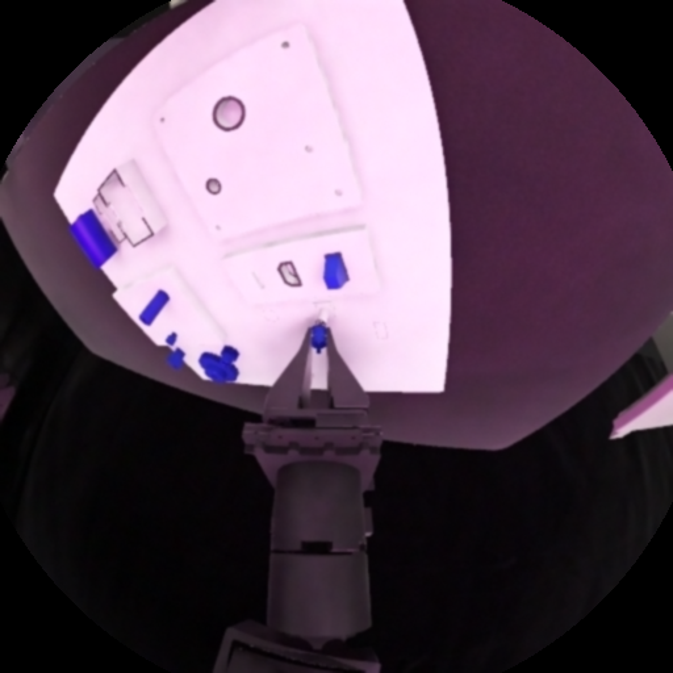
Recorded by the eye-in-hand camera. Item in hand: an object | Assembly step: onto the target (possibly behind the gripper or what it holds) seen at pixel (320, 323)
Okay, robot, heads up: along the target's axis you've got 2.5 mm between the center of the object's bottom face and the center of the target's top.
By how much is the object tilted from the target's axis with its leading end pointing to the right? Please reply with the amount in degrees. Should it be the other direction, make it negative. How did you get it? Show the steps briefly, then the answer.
Leading end at (319, 329)
20 mm back along its center line: (318, 351)
If it were straight, that would be at (312, 349)
The difference has a component of 6.1 px to the right
At about 1.32 px/mm, that's 6.1 / 1.32 = 4.6 mm
Its back end leans asin(4.6 / 20) = 13° that way, so its leading end points to the left
Answer: -13

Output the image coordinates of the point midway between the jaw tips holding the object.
(320, 332)

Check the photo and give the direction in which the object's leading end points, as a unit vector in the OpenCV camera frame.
[-0.01, -0.84, 0.54]

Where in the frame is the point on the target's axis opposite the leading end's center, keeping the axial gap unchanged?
(319, 326)

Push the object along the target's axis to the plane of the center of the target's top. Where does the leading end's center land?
(320, 327)
